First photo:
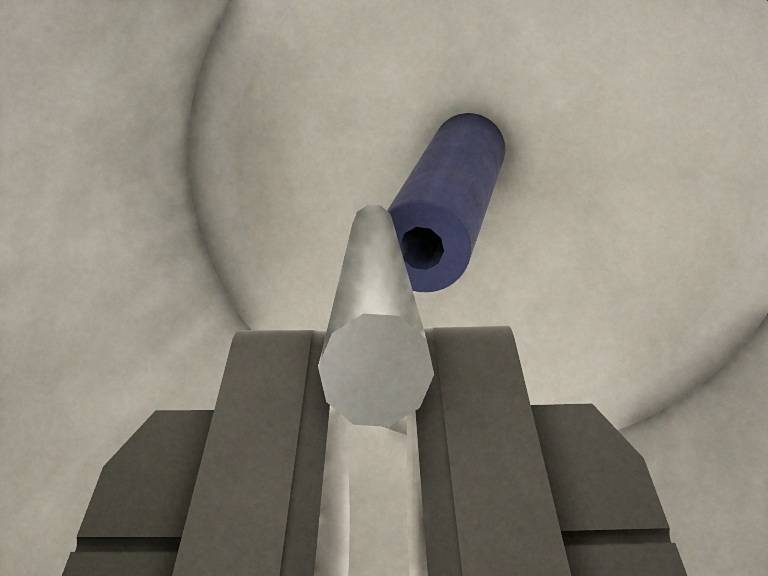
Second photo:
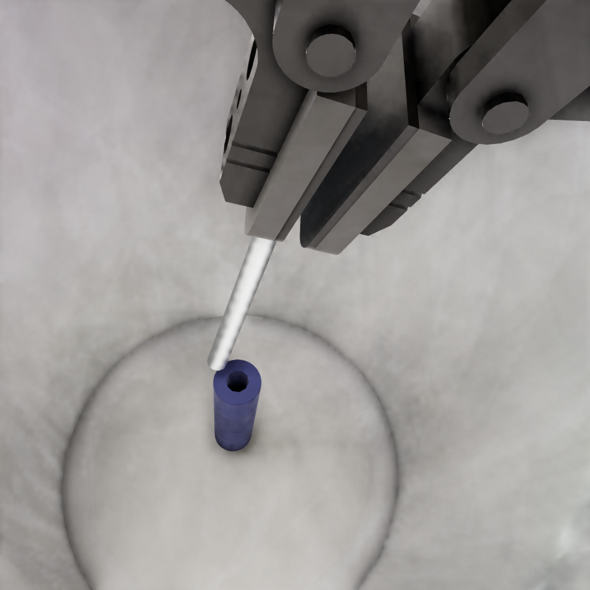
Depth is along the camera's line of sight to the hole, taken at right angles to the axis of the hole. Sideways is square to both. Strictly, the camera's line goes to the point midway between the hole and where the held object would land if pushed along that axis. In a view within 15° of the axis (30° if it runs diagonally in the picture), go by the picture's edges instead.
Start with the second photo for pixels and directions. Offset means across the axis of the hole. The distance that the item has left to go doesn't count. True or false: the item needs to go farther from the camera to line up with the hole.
False
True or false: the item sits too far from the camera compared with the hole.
True
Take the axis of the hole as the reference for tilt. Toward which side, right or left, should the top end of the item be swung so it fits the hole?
left
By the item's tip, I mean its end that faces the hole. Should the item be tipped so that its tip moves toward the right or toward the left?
Its tip should move toward the right.
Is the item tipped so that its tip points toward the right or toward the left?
Its tip points toward the left.
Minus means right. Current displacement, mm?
6.3 mm
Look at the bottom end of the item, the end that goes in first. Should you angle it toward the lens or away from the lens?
away
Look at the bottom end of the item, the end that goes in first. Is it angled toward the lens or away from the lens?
toward
